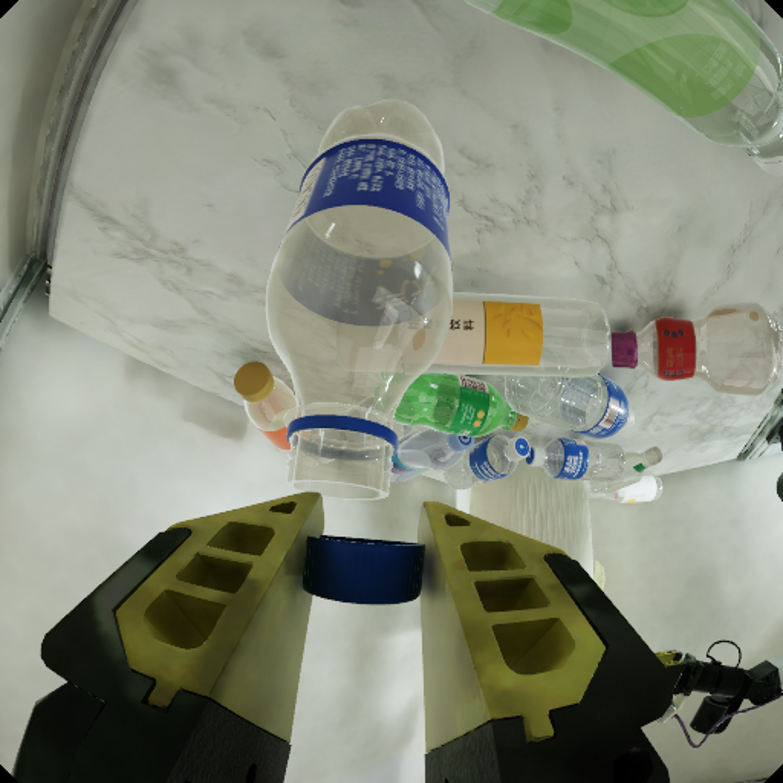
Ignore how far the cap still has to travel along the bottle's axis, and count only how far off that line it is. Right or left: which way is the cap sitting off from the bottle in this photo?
right
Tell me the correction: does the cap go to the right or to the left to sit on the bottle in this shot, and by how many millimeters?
To the left, 7.3 millimeters
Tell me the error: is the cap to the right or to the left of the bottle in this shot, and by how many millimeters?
To the right, 7.3 millimeters
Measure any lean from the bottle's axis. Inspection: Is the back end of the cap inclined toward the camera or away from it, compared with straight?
The back end is inclined 4° away from the camera.
